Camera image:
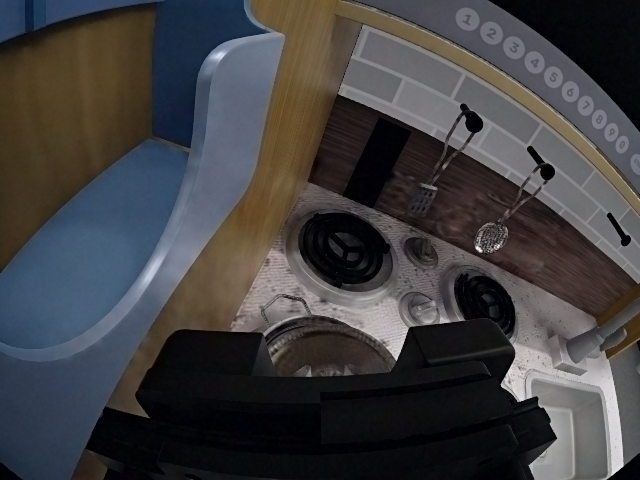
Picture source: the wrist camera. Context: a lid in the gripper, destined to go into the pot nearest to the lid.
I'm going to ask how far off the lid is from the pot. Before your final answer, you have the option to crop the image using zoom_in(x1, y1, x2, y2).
zoom_in(200, 170, 510, 480)
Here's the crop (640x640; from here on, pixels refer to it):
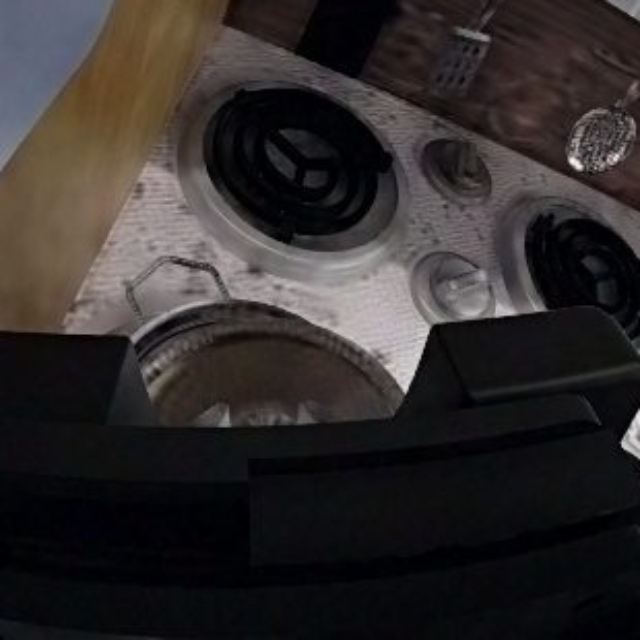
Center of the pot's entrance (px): [248, 433]
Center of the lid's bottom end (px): [263, 458]
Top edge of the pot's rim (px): [248, 303]
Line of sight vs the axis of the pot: 22 degrees
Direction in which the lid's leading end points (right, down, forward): [0.00, 0.70, 0.71]
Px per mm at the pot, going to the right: 3.0
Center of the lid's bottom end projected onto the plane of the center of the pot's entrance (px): [243, 471]
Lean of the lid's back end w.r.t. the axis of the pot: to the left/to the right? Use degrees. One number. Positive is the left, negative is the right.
16
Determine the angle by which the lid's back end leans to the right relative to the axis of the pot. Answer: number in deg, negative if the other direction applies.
-16
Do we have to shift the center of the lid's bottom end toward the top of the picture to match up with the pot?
Yes
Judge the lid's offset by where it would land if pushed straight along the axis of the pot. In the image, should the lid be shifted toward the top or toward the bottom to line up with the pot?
Toward the top
